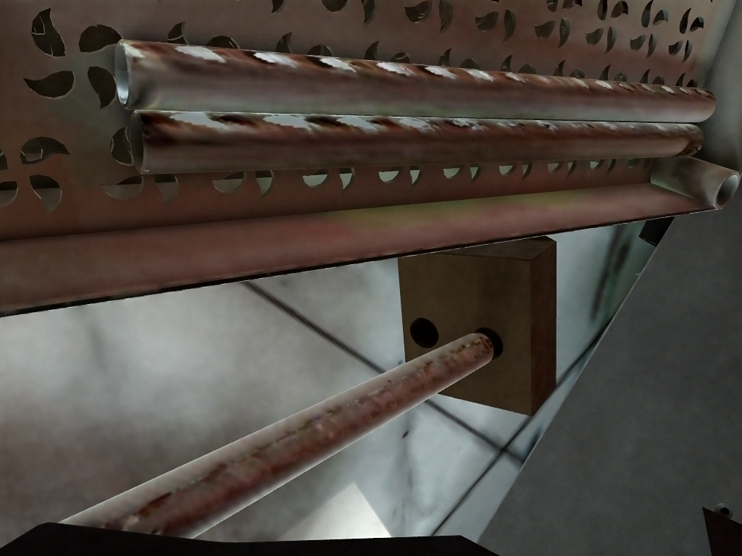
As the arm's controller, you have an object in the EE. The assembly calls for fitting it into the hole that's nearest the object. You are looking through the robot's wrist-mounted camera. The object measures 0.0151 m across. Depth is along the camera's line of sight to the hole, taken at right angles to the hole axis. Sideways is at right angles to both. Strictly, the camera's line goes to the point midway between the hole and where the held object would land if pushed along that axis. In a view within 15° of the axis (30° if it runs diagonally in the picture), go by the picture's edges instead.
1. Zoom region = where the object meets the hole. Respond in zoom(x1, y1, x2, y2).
zoom(390, 290, 540, 440)
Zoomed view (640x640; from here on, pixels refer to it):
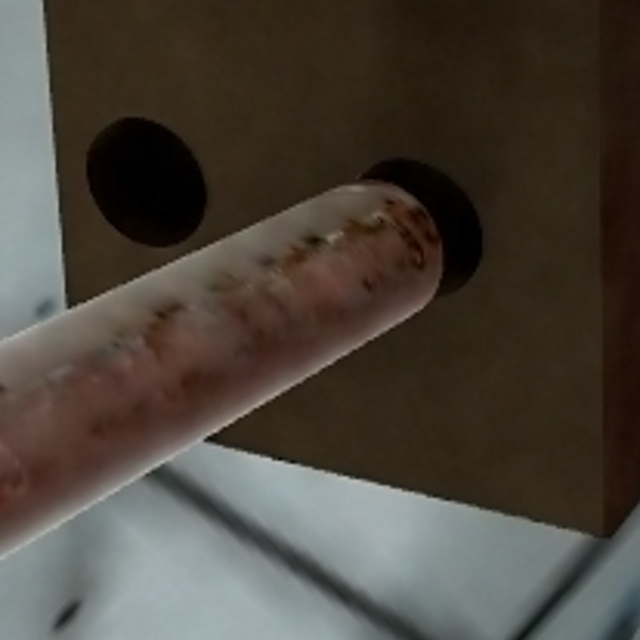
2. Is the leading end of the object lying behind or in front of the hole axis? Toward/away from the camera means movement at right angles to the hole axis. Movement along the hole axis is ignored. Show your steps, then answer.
Leading end at (376, 249), hole at (412, 229)
Gap along the axis ≈ 12.9 mm
Pushed straight in, it lands at (428, 205)
Its miss has a component of 27.5 px toward the viewer
Scale that way ≈ 7.68 px/mm
Offset = 27.5 / 7.68 = 3.6 mm
=> in front
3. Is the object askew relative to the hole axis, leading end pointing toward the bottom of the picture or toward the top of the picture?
down
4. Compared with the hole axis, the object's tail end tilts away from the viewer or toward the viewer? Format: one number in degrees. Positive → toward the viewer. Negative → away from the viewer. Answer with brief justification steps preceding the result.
Leading end at (376, 249)
50 mm back along its center line: (141, 372)
If it were straight, that would be at (132, 459)
The difference has a component of 58.0 px toward the viewer
At about 8.51 px/mm, that's 58.0 / 8.51 = 6.8 mm
Its tail end leans asin(6.8 / 50) = 8° that way, so its leading end points away from the viewer
=> +8
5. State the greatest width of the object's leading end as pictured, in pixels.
148
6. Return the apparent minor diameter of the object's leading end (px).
128
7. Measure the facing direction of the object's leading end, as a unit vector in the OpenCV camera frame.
[0.56, -0.12, 0.82]
